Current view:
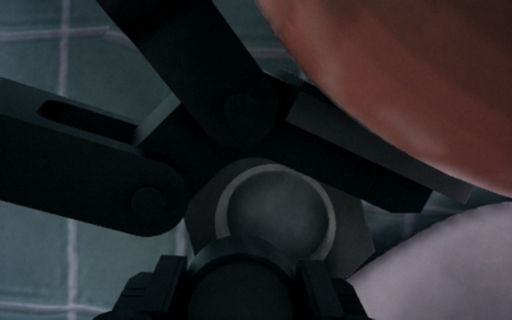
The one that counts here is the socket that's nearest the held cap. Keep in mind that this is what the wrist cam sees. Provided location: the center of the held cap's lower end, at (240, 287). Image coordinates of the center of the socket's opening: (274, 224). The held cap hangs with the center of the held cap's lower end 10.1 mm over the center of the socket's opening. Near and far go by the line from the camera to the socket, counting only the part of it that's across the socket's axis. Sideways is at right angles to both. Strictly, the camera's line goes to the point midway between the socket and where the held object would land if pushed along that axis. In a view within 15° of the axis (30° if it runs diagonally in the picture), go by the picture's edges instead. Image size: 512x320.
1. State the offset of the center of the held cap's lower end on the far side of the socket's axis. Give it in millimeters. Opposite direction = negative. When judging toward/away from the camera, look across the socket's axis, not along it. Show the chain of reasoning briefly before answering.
Leading end at (240, 287), socket at (274, 224)
Gap along the axis ≈ 10.1 mm
Pushed straight in, it lands at (245, 275)
Its miss has a component of 58.7 px away from the camera
Scale that way ≈ 3.32 px/mm
Offset = 58.7 / 3.32 = 17.7 mm
Answer: +17.7
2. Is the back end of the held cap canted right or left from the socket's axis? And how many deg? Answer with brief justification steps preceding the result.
Leading end at (240, 287)
10 mm back along its center line: (240, 302)
If it were straight, that would be at (235, 299)
The difference has a component of 6.3 px right
At about 3.87 px/mm, that's 6.3 / 3.87 = 1.6 mm
Its back end leans asin(1.6 / 10) = 9° that way, so its leading end points left
Answer: right, 9°
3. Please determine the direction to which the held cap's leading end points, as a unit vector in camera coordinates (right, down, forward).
[-0.03, -0.18, 0.98]
